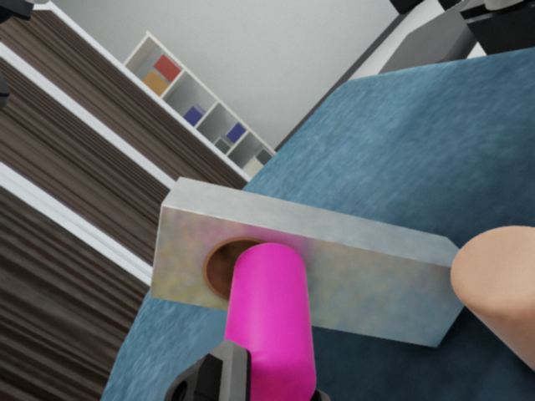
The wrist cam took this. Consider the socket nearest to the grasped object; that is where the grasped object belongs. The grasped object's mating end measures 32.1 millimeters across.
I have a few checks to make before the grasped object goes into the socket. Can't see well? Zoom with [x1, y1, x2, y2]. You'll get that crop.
[100, 111, 390, 401]
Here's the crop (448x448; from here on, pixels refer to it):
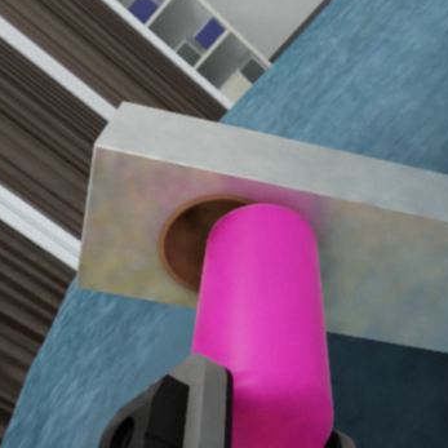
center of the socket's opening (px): x=221, y=248
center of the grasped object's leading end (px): x=261, y=248
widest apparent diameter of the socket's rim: 115 px
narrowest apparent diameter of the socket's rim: 92 px
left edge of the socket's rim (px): x=163, y=248
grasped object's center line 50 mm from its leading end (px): x=267, y=421
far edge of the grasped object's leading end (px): x=260, y=288
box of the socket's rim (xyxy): [164, 199, 278, 291]
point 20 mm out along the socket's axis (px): x=218, y=296
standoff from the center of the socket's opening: 2 mm
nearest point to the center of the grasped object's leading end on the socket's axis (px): x=221, y=252
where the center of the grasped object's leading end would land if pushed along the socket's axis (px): x=261, y=244
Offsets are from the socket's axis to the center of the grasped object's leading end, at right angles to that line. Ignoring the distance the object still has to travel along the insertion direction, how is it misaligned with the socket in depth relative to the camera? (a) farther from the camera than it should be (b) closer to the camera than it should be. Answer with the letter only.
b
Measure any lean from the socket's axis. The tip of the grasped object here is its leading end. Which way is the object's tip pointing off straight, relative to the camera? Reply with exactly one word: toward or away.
toward
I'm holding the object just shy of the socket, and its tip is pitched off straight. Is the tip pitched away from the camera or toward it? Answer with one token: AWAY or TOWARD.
TOWARD
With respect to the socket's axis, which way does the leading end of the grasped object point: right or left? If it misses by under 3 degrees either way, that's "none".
none
